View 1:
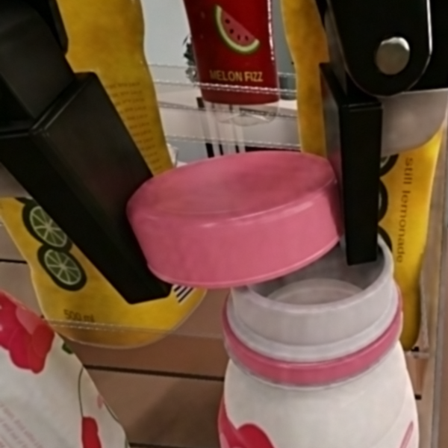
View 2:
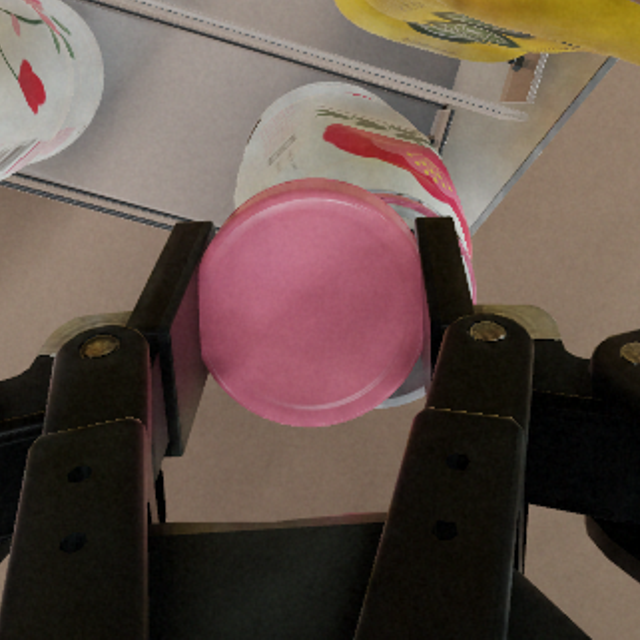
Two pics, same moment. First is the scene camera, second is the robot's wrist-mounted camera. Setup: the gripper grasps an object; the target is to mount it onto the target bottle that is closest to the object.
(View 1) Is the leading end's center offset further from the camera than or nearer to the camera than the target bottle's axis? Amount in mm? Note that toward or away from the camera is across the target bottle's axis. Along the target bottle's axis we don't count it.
Further, 7 mm

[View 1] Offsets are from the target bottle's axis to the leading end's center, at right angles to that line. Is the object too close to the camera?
No.

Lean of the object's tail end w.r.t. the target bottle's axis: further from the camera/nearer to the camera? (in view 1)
Further

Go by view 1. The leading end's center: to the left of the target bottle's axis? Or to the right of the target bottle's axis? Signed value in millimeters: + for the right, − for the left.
-12

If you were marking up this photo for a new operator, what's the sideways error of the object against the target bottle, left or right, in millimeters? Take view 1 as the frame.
Left, 12 mm

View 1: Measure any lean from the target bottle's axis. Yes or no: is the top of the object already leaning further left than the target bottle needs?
yes

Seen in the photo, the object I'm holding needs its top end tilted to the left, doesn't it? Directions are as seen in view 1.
No
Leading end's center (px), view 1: [253, 229]
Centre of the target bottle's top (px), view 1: [314, 255]
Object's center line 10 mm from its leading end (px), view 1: [242, 186]
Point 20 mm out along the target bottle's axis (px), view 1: [310, 167]
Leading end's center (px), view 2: [314, 290]
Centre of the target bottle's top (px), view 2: [382, 317]
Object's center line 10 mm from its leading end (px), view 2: [311, 306]
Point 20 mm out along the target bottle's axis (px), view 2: [395, 356]
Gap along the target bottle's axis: 4 mm
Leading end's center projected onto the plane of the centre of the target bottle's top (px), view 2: [314, 284]
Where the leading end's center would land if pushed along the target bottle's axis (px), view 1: [256, 244]

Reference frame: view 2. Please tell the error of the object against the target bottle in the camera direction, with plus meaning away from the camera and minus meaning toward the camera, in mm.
-9 mm

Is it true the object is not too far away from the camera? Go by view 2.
Yes
